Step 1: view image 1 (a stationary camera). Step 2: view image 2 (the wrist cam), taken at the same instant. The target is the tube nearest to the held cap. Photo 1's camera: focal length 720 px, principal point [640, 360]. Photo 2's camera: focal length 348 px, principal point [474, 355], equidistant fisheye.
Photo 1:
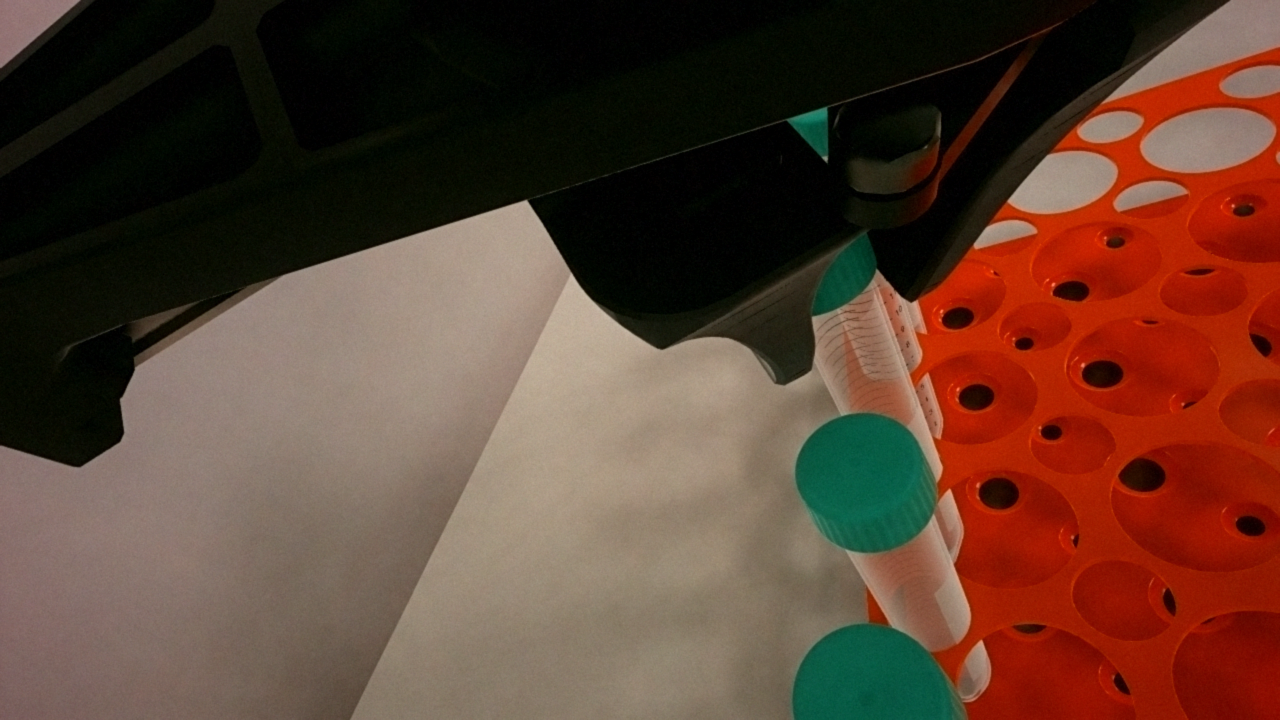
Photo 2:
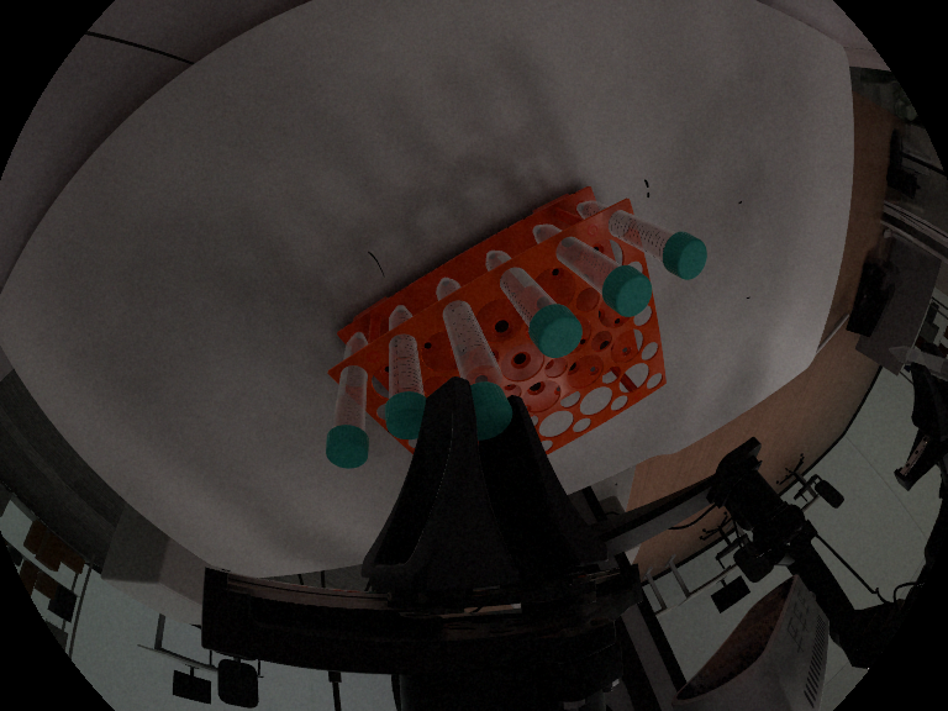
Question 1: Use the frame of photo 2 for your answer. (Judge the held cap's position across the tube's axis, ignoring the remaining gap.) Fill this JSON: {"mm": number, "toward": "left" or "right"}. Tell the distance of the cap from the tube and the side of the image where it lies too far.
{"mm": 4.6, "toward": "left"}

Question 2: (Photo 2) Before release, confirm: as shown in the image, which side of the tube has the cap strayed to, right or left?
Left

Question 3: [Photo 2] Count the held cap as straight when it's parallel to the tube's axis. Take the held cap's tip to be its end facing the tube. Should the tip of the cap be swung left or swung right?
It should be swung right.

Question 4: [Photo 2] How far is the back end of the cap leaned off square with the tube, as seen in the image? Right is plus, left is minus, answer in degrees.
5°

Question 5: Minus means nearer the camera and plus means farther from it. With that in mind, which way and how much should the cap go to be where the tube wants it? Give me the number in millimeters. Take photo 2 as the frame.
-0.8 mm

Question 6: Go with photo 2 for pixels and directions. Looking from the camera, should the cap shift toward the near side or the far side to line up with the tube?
Near side

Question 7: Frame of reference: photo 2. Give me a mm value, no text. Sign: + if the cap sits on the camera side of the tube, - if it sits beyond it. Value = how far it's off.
-0.8
